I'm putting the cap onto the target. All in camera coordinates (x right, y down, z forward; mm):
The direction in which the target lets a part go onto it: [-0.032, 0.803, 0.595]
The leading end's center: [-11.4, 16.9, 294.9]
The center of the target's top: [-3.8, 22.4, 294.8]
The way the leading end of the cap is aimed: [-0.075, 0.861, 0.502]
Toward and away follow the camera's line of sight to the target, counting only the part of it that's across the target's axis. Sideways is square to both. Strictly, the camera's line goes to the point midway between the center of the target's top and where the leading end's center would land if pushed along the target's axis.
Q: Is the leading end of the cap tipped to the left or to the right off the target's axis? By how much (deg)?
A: left, 3°
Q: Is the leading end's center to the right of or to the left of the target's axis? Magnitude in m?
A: left, 0.0077 m
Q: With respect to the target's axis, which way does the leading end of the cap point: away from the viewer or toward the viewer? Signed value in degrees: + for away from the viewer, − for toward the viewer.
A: -6
